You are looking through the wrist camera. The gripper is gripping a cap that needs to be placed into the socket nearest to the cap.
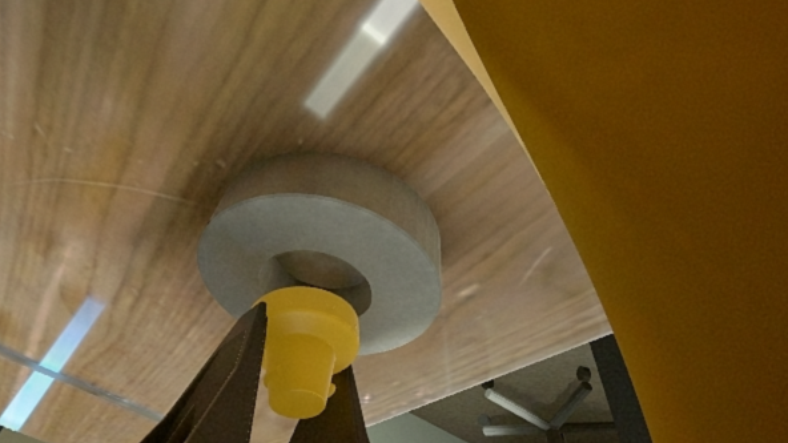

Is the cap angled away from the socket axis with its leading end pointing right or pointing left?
Left

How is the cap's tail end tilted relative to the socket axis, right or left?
Right

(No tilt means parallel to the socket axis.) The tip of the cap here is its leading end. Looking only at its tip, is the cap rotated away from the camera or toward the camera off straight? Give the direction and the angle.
Away from the camera, 6°

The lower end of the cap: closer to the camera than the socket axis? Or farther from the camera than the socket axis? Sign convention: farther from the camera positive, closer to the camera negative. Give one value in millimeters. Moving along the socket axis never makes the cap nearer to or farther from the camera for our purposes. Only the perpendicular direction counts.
6.3

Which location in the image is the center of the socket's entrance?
(314, 290)

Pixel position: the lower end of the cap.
(303, 324)

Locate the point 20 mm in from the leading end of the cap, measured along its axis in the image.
(299, 373)

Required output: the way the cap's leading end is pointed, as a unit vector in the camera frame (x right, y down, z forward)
[0.02, -0.60, 0.80]

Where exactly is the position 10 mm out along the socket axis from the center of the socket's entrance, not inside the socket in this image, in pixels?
(308, 312)

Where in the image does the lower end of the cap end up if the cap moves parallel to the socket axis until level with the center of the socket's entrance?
(309, 299)

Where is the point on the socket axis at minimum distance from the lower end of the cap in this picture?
(308, 315)

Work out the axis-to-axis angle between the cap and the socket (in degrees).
10
